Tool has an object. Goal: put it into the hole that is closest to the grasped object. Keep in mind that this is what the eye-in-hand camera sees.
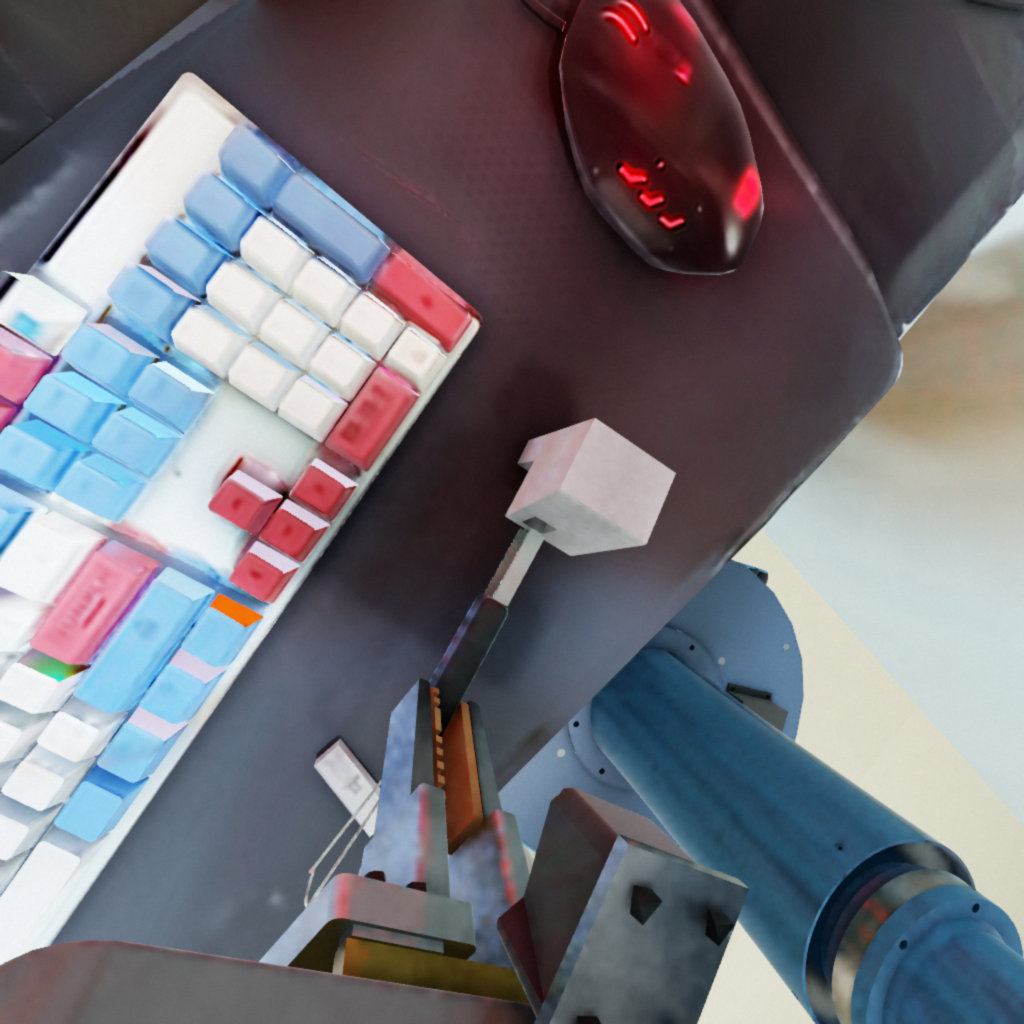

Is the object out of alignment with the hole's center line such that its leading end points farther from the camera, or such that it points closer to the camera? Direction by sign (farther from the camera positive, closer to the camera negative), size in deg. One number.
-6
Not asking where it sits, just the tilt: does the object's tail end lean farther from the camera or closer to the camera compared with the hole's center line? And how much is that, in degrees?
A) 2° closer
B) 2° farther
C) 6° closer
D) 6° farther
D
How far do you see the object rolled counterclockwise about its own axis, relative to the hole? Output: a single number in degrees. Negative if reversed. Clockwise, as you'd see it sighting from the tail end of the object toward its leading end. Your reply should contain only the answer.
-4
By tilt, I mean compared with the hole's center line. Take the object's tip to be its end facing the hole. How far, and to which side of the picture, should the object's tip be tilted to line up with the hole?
2° to the left
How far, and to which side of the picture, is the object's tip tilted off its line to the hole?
2° to the right
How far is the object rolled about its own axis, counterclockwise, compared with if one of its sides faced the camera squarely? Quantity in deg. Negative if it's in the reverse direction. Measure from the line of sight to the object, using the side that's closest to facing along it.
-19
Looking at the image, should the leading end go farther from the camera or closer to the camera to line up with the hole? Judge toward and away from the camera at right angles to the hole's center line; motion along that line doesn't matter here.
closer
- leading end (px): (532, 531)
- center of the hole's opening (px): (538, 525)
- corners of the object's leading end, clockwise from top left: (520, 526), (531, 527), (545, 536), (534, 535)
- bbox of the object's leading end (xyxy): [520, 526, 545, 536]
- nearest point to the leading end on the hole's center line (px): (536, 531)
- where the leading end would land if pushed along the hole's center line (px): (535, 525)
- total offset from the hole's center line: 2.2 mm
